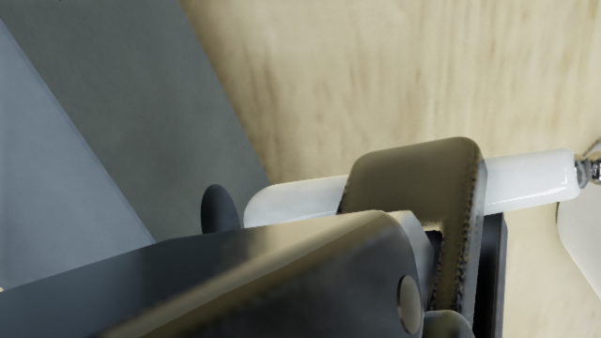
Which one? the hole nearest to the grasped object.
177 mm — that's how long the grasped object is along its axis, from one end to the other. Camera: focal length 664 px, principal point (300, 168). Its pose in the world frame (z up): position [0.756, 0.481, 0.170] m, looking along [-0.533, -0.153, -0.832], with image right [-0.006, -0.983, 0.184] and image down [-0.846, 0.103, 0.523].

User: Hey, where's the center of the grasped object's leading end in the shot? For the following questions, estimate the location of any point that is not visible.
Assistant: (248, 224)

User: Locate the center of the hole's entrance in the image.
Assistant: (222, 227)

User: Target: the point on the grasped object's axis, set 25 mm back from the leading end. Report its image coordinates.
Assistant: (364, 206)

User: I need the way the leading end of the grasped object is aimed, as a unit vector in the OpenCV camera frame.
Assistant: [-0.88, 0.17, 0.45]

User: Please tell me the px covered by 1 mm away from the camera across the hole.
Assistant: 2.1

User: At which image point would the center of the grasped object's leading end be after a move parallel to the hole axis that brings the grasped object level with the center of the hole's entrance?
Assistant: (208, 230)

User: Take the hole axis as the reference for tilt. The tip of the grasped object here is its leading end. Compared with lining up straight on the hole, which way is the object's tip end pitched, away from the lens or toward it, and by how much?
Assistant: Away from the lens, 8°

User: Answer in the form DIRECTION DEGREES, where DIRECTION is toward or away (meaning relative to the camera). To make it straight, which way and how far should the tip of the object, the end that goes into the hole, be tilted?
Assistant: toward 8

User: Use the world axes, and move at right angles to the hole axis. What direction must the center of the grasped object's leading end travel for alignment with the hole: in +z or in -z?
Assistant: -z

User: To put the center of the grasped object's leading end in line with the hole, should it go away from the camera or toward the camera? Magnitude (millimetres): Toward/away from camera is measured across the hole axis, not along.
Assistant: Away, 6 mm

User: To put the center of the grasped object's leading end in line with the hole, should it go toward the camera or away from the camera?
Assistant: Away

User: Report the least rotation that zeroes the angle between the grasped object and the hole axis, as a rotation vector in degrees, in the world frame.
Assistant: [7, 1, -4]

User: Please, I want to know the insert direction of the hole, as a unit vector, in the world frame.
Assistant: [-0.31, 0.88, -0.35]

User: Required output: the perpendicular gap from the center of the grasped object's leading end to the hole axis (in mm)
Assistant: 6 mm
